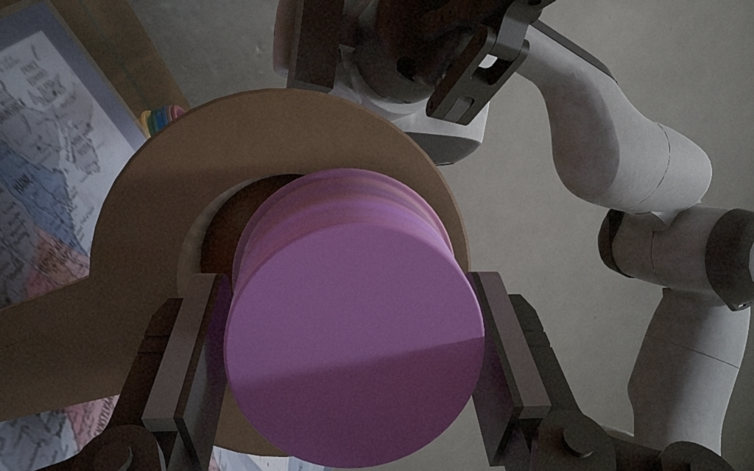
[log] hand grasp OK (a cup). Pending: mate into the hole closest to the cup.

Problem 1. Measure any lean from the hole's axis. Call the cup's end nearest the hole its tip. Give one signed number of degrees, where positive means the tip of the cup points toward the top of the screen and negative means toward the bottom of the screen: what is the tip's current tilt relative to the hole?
3
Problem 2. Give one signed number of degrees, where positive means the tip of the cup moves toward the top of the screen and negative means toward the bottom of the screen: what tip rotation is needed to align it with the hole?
-3
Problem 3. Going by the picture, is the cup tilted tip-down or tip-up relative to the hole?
tip-up
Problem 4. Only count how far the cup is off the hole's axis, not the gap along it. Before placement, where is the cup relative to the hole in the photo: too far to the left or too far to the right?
It's too far to the right.
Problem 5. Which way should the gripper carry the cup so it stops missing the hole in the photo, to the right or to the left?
It should carry it to the left.
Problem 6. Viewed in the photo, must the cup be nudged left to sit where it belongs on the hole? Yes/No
Yes
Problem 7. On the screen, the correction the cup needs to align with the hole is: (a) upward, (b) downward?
(b) downward
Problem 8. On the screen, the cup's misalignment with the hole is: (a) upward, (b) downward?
(a) upward
